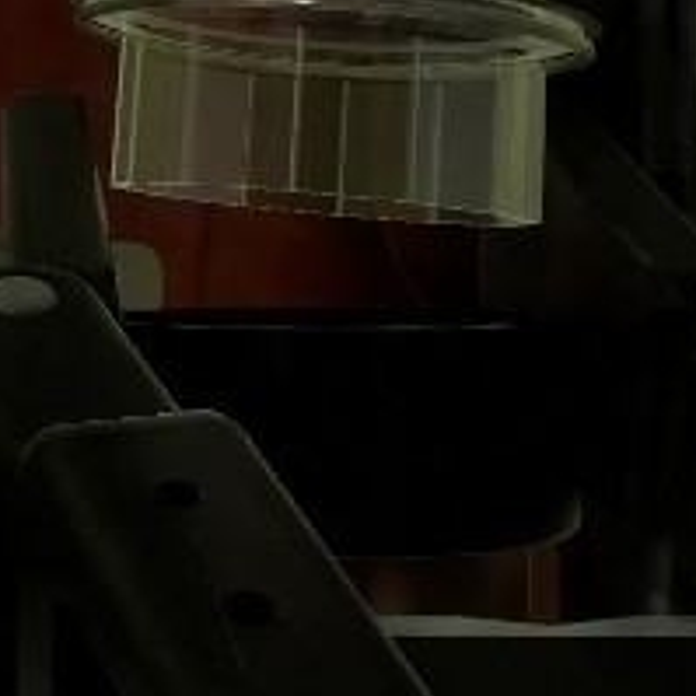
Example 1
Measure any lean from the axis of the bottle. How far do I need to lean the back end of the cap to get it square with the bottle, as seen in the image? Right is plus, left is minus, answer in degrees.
-5°

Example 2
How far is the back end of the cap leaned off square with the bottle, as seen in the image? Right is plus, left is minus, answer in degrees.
5°

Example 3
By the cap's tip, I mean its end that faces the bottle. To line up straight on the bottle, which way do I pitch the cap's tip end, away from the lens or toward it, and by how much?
Away from the lens, 2°

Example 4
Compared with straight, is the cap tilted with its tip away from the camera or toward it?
It's tilted with its tip toward the camera.

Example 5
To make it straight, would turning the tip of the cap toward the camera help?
No
